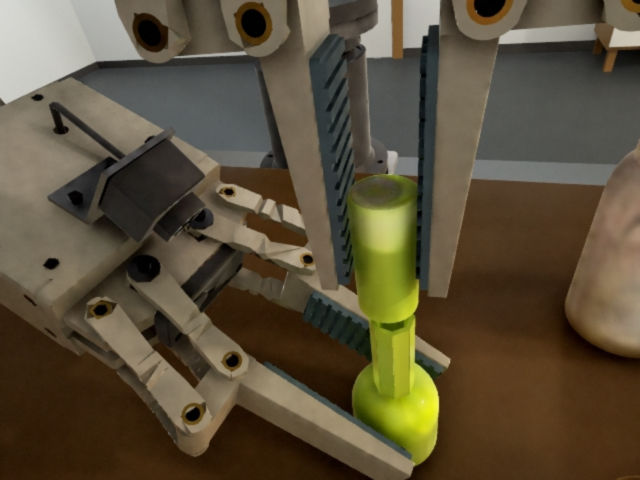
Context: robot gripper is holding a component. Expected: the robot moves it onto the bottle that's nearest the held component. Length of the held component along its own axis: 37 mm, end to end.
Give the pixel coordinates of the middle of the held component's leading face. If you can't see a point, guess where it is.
[387, 302]
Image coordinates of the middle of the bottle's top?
[391, 316]
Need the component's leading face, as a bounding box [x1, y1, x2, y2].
[358, 281, 418, 324]
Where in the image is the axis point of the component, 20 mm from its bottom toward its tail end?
[385, 247]
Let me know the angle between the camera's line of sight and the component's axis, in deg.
43
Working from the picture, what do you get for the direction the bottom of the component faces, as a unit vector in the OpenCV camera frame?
[0.13, 0.78, 0.61]
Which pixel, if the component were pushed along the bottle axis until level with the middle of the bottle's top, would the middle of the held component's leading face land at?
[388, 308]
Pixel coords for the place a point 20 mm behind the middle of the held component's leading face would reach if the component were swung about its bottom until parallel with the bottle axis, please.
[386, 248]
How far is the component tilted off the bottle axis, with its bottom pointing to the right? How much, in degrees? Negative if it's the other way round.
0
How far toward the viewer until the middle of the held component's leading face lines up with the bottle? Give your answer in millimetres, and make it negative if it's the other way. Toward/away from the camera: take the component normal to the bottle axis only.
3.0
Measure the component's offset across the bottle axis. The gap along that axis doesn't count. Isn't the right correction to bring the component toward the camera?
Yes
